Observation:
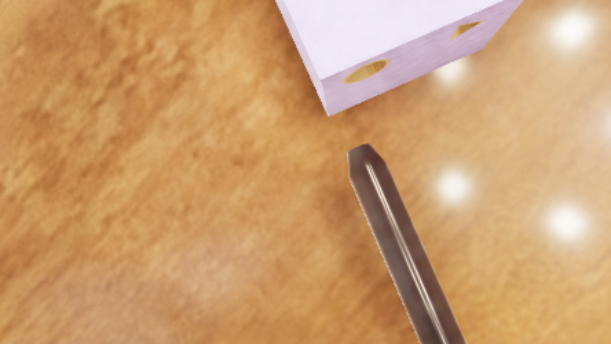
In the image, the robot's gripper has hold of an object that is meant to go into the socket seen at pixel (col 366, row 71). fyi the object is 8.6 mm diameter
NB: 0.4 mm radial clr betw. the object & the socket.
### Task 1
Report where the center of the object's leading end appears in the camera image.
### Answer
[358, 148]
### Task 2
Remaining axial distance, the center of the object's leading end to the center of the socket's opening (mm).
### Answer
14.6 mm
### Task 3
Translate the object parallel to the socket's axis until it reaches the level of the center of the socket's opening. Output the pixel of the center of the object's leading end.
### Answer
[330, 88]
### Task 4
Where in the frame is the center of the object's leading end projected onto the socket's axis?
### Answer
[394, 131]
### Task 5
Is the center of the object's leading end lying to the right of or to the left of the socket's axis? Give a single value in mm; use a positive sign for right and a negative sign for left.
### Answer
-8.8
